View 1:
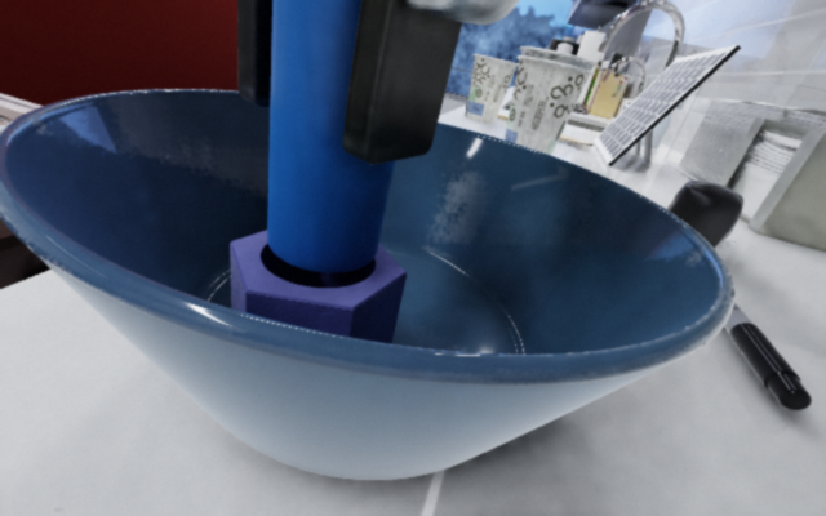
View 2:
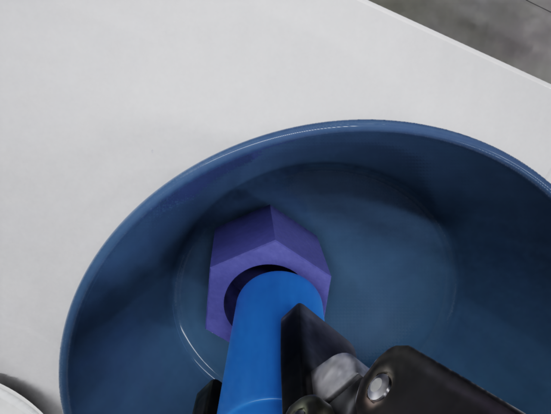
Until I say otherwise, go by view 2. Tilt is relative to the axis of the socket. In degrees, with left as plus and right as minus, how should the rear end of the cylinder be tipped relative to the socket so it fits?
-5°

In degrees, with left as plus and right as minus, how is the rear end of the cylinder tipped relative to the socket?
+5°

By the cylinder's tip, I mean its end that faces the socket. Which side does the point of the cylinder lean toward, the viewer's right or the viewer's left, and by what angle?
The viewer's right, 5°

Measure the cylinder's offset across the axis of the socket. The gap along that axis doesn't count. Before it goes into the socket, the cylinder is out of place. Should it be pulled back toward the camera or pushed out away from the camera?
Pulled back

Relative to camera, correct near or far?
Near

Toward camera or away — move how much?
0.8 mm toward the camera.

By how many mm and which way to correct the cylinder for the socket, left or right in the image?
3.8 mm left

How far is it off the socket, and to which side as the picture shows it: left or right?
3.8 mm to the right
